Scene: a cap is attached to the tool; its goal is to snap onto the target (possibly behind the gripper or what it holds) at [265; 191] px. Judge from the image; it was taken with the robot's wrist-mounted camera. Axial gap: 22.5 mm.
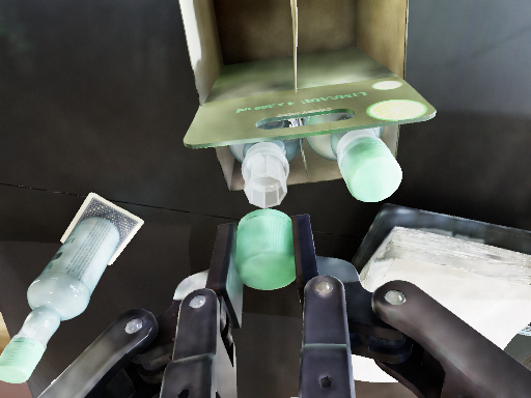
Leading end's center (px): (266, 229)
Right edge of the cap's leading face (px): (294, 229)
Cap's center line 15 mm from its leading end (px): (267, 256)
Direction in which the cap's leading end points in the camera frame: [-0.03, -0.64, 0.77]
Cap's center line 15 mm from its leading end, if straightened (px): (266, 253)
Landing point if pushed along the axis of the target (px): (265, 200)
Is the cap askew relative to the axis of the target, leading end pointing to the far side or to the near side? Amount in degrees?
6.1° to the near side
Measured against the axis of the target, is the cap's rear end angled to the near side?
No
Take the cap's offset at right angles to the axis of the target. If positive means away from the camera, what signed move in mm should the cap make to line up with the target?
-5.6 mm
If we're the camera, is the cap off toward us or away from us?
away from us
